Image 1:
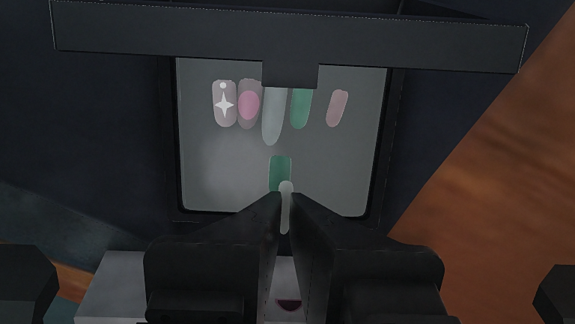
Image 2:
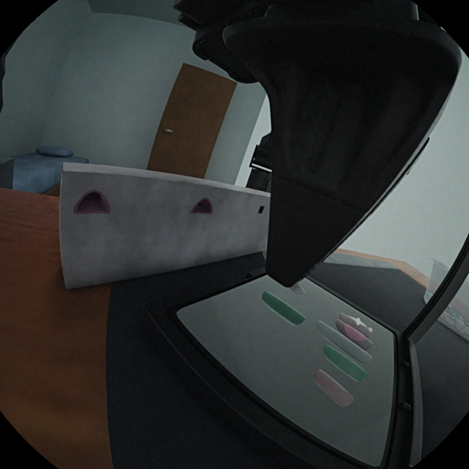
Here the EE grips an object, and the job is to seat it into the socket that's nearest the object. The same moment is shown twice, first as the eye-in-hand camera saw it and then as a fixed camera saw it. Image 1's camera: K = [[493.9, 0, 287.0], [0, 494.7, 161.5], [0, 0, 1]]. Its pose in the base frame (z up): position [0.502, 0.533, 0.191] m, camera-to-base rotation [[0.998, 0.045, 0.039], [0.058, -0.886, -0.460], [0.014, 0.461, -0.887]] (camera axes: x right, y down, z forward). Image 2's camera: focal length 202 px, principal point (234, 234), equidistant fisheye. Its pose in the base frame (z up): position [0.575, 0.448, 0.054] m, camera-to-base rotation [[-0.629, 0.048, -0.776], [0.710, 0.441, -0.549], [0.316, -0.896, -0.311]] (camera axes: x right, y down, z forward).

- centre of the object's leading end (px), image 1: (283, 233)
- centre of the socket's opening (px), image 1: (289, 305)
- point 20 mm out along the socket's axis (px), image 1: (292, 268)
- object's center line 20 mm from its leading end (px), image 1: (286, 185)
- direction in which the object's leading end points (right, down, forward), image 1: [-0.05, 0.98, 0.20]
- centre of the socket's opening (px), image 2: (203, 205)
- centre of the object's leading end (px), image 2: (263, 250)
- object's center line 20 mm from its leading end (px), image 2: (299, 289)
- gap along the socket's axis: 33.1 mm
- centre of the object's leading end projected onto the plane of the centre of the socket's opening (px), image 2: (208, 216)
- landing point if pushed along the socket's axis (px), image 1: (279, 297)
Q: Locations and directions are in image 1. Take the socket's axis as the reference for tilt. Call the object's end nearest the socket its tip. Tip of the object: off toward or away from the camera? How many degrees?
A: Toward, 16°
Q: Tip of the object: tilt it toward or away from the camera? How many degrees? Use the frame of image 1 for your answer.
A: Away, 16°
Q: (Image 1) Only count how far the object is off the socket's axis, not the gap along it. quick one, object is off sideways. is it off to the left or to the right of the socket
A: to the left
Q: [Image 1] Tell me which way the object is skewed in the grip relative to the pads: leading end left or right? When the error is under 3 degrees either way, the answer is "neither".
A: neither
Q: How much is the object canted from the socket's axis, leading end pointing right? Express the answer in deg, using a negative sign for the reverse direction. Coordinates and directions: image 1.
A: 1
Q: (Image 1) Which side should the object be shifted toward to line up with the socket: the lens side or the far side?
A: the lens side
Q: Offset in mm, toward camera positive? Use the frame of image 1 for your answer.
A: -4.7 mm
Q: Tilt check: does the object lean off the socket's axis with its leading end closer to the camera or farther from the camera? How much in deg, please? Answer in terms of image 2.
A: closer, 5 degrees
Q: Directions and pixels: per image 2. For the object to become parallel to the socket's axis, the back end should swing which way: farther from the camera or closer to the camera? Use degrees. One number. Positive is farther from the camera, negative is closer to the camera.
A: -5
